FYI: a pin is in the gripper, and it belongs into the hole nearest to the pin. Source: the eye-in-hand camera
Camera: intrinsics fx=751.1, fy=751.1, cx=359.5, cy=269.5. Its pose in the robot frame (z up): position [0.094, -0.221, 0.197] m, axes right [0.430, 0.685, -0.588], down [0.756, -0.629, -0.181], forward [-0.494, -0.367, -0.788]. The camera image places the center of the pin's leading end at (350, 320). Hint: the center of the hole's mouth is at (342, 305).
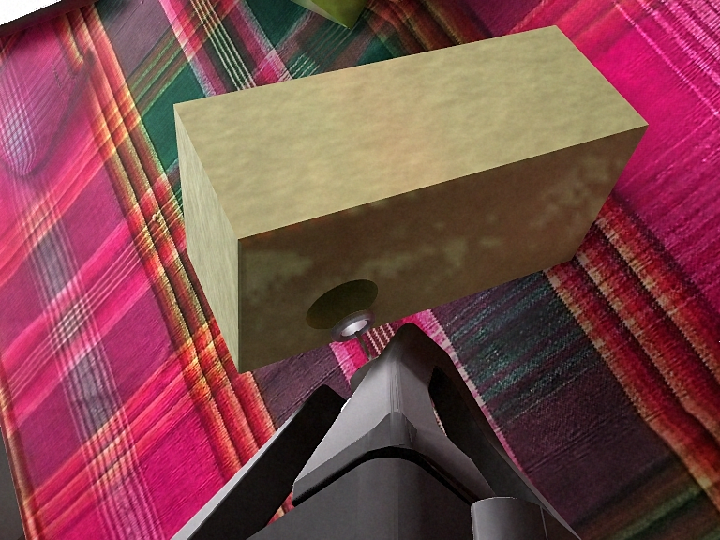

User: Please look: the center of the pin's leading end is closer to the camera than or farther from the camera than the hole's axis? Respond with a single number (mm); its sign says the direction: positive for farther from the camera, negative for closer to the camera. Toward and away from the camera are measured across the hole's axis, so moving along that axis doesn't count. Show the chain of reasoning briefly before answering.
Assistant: Leading end at (350, 320), hole at (342, 305)
Gap along the axis ≈ 0.7 mm
Pushed straight in, it lands at (349, 318)
Its miss has a component of 14.9 px farther from the camera
Scale that way ≈ 1.85 px/mm
Offset = 14.9 / 1.85 = 8.1 mm
Final answer: 8.1
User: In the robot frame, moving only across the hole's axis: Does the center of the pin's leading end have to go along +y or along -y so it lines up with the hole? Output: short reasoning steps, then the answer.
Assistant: Move right ≈ 0.1 mm, along [0.00, 0.88, -0.47]
Move farther from the camera ≈ -8.1 mm, along [0.00, -0.47, -0.88]
y: 0.1 × 0.88 + -8.1 × -0.47 = 3.9 mm
Final answer: +y
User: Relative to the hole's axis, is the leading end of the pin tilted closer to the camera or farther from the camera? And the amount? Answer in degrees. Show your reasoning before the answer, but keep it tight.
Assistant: If it were straight, the pin would be seen about 63° from end-on
It's seen about 70° from end-on
Its back end leans 70 - 63 = 7° farther from the camera, so its leading end points closer to the camera
Final answer: Closer, 7 deg
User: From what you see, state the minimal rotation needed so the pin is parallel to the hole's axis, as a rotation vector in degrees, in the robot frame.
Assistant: [0, -6, 3]
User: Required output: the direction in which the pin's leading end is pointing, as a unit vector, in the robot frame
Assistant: [-0.99, 0.05, 0.11]
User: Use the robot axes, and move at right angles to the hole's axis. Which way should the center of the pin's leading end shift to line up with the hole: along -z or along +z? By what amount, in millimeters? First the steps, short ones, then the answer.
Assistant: Move right ≈ 0.1 mm, along [0.00, 0.88, -0.47]
Move farther from the camera ≈ -8.1 mm, along [0.00, -0.47, -0.88]
z: 0.1 × -0.47 + -8.1 × -0.88 = 7.1 mm
Final answer: +z, 7.1 mm
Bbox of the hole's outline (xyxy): [306, 279, 377, 329]
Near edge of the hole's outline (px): (333, 288)
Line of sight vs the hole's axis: 62 deg
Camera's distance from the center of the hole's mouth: 18.3 cm
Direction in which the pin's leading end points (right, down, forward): [-0.46, -0.80, 0.39]
